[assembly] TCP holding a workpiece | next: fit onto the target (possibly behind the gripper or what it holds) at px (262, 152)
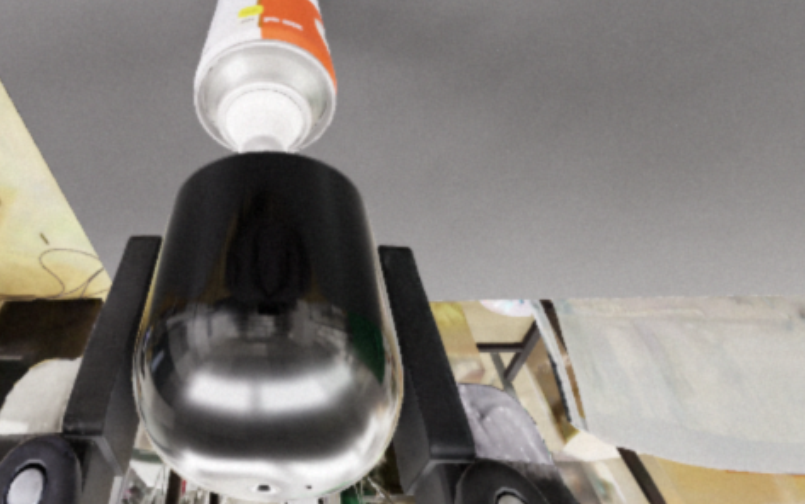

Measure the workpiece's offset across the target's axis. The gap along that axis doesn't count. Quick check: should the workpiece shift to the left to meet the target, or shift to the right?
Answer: It should shift to the left.
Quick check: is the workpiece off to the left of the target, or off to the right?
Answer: It's off to the right.
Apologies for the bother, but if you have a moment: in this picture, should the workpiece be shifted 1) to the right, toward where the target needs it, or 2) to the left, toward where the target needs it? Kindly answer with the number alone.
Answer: 2
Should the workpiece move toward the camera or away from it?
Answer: toward
